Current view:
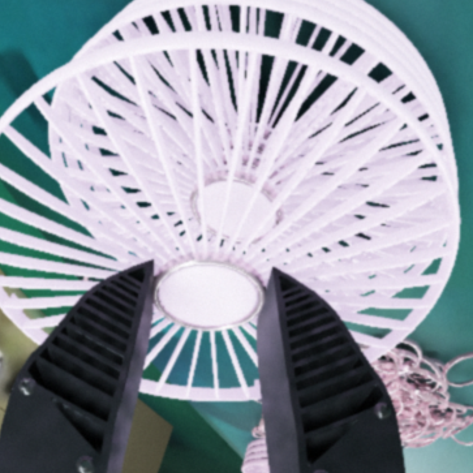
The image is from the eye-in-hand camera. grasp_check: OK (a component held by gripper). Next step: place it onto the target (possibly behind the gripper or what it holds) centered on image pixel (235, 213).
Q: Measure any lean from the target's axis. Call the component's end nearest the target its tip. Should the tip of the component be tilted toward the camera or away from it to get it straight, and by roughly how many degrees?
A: Toward the camera, 8.5°
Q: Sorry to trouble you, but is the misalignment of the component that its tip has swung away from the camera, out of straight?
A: Yes
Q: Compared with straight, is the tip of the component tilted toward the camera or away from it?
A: The tip is tilted 8.5° away from the camera.
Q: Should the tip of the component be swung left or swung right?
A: It should be swung right.
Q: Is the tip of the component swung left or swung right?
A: It's swung left.
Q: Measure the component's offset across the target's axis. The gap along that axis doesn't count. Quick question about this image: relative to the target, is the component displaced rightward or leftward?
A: It's displaced leftward.
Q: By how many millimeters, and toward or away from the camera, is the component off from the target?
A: 1.7 mm toward the camera.
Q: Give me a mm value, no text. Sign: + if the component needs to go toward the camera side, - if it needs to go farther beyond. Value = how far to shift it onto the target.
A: -1.7
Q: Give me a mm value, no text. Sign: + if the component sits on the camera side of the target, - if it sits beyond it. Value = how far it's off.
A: 1.7
